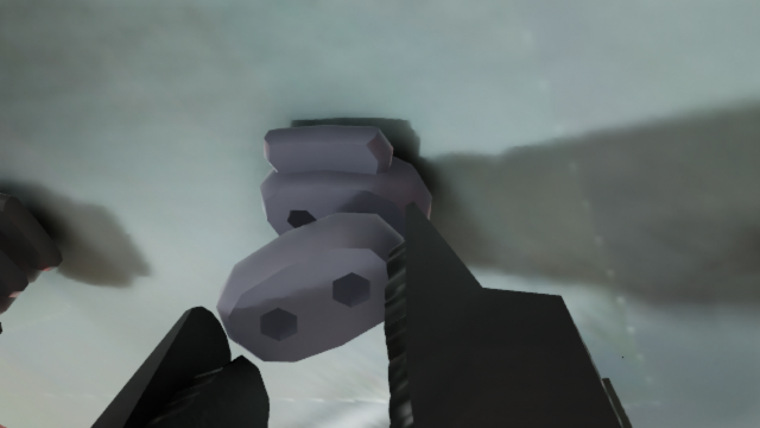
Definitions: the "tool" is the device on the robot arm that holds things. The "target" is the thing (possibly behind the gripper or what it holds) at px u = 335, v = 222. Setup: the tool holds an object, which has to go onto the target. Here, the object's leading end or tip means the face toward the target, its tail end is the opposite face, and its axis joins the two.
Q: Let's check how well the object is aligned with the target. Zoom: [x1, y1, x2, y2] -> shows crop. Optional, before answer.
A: [170, 110, 480, 420]
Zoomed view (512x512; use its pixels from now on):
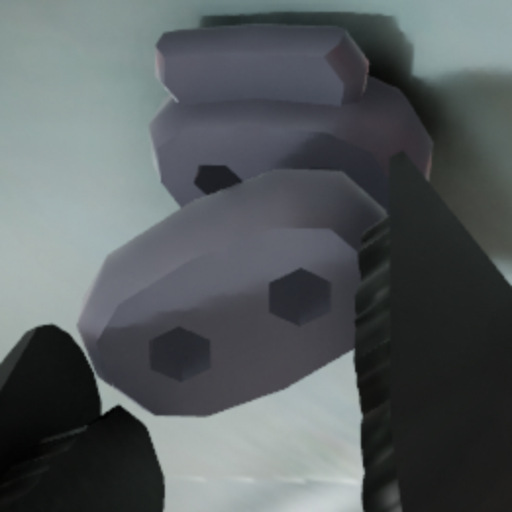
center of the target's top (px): (273, 185)
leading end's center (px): (241, 264)
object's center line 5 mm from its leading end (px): (240, 306)
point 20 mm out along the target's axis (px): (172, 401)
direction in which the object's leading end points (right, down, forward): [-0.06, -0.50, 0.87]
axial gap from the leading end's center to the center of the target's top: 8.4 mm
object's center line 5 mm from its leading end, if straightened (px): (215, 318)
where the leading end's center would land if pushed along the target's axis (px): (279, 181)

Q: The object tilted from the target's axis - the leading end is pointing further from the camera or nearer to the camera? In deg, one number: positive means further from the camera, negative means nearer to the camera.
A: 22

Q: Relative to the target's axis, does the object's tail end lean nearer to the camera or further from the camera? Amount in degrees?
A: nearer, 22 degrees

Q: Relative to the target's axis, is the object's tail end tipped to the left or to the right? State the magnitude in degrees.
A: right, 13 degrees

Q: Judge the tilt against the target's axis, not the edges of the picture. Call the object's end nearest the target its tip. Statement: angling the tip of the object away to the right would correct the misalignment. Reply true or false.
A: true

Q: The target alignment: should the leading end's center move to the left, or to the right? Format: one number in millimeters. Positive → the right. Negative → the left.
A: -0.3

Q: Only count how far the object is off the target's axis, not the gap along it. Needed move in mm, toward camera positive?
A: -0.7 mm

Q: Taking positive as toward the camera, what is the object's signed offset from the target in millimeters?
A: +0.7 mm
